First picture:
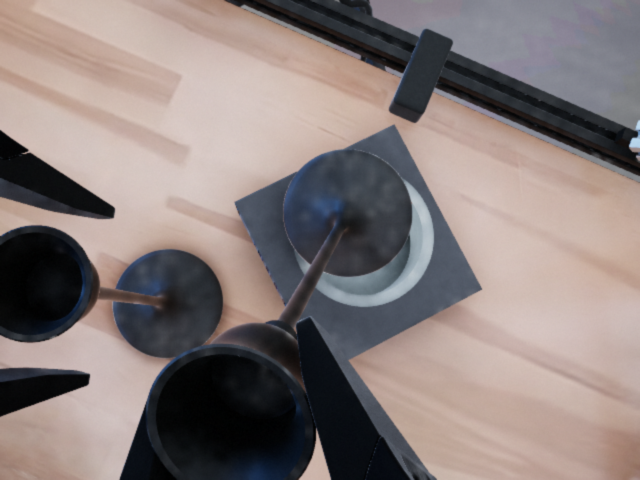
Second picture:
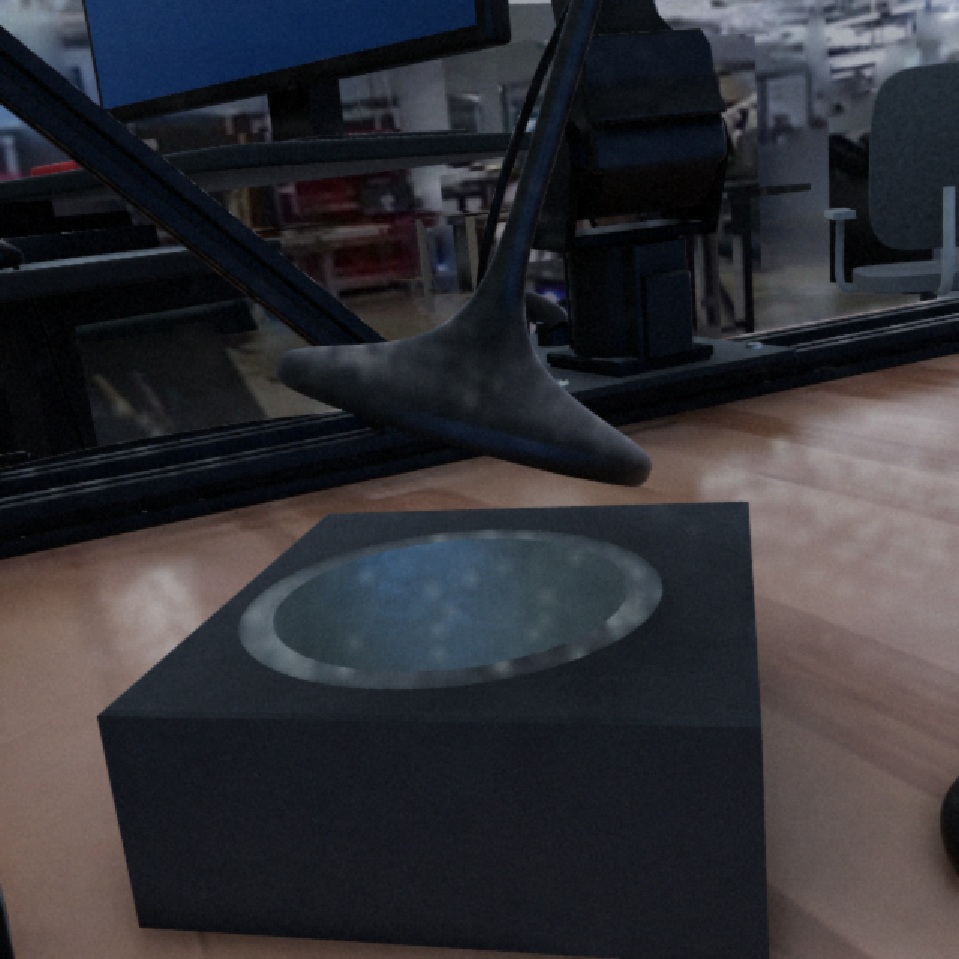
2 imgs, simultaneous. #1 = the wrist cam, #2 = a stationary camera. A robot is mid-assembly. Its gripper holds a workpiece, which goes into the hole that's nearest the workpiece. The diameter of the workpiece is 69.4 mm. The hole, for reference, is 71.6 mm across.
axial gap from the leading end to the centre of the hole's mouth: 36.9 mm
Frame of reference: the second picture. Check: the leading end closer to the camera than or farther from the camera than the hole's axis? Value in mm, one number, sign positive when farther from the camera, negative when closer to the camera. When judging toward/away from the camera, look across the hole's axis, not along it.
-14.3
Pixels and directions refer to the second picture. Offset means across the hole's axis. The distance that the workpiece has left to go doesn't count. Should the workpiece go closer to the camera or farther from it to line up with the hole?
Farther
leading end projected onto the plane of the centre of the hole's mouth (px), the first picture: x=340, y=223
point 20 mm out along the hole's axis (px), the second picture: x=440, y=501
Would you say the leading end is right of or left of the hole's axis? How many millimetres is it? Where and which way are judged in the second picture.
right, 5.5 mm
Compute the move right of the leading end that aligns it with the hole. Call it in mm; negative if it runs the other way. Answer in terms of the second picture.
-5.5
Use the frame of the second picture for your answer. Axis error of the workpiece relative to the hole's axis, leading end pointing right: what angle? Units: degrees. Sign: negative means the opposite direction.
-22
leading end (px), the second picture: x=462, y=430
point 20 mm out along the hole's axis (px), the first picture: x=368, y=230
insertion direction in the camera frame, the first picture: [-0.07, 0.12, 0.99]
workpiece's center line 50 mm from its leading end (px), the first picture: x=336, y=232
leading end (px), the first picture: x=347, y=213
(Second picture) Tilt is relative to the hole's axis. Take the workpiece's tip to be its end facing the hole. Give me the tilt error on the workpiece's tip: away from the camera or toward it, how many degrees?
Toward the camera, 7°
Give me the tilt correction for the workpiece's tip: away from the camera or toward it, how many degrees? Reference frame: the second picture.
Away from the camera, 7°
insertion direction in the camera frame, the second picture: [0.09, 0.96, 0.26]
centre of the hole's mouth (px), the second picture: x=450, y=595
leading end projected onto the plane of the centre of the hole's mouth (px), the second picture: x=481, y=618
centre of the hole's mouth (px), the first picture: x=363, y=235
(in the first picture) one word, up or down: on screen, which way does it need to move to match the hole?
down
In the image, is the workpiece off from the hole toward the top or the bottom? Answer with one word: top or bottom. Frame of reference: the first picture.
top
